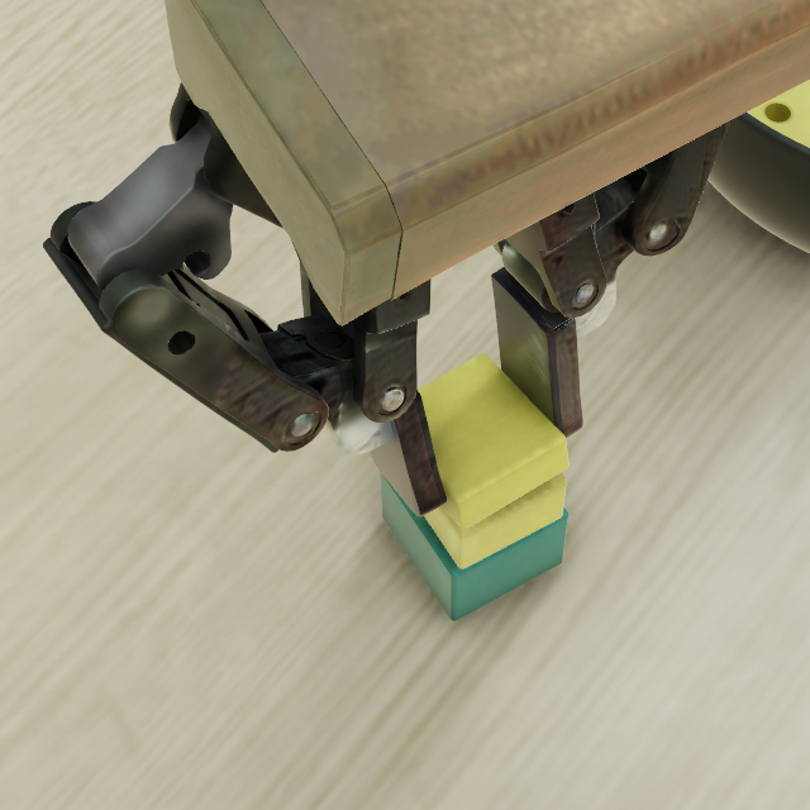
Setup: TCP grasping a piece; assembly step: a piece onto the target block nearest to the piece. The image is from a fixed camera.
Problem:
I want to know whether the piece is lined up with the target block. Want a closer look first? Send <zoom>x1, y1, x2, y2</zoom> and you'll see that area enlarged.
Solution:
<zoom>350, 290, 650, 590</zoom>
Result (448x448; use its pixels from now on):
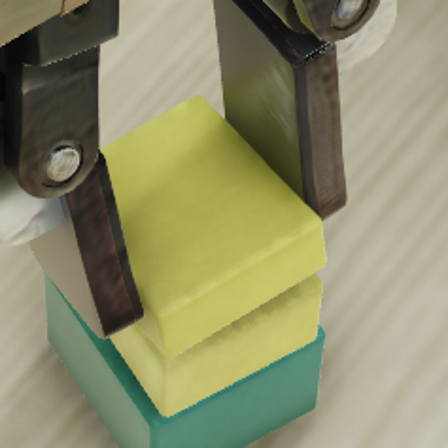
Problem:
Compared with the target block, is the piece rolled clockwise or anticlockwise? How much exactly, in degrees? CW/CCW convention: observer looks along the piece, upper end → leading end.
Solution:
2.4° anticlockwise
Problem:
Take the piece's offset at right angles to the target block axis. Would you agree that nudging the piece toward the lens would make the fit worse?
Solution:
Yes
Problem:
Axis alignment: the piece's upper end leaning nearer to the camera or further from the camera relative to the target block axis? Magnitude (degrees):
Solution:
7.1° further
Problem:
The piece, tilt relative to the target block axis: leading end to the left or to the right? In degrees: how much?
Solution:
7.9° right
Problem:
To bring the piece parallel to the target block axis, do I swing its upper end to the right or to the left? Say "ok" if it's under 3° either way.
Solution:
Right
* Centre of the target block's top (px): (189, 245)
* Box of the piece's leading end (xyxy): [51, 137, 330, 364]
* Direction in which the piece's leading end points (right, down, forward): [0.15, 0.65, 0.74]
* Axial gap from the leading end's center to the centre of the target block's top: 0.007 m
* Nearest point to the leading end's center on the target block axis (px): (190, 220)
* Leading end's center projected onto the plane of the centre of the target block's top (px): (187, 270)
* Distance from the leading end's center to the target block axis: 0.005 m
